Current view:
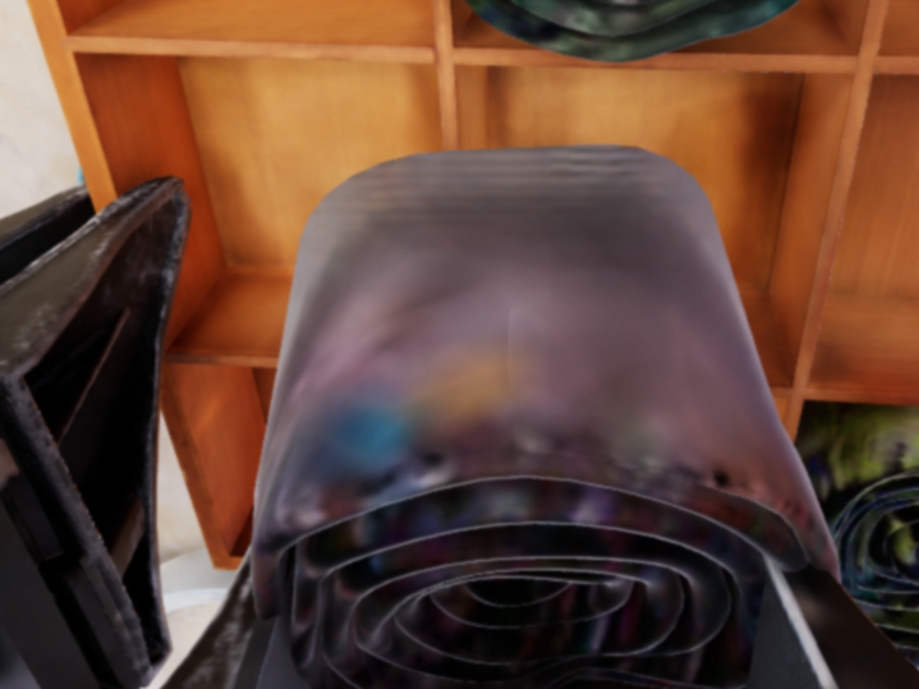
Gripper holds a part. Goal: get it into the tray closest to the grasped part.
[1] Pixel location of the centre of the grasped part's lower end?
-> [510, 310]
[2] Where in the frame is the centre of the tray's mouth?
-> [638, 241]
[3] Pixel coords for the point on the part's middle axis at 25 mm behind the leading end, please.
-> [516, 409]
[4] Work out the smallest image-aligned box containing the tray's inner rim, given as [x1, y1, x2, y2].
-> [453, 64, 858, 388]
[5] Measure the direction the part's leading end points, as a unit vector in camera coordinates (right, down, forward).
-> [-0.04, -0.73, 0.69]
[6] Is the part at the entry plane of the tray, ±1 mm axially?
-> No
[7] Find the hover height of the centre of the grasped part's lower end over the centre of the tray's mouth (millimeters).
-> 30.5
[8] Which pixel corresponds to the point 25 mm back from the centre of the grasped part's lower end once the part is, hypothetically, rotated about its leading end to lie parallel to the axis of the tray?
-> [494, 389]
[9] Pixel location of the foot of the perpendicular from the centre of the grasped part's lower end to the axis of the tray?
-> [639, 318]
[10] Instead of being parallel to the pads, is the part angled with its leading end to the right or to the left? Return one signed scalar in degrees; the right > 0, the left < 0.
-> 0
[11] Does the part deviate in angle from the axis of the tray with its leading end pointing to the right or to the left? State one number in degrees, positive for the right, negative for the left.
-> -10
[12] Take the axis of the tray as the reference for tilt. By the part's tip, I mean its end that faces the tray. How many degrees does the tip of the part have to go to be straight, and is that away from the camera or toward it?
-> 11°, away from the camera
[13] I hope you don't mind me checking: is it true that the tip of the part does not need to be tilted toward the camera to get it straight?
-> Yes
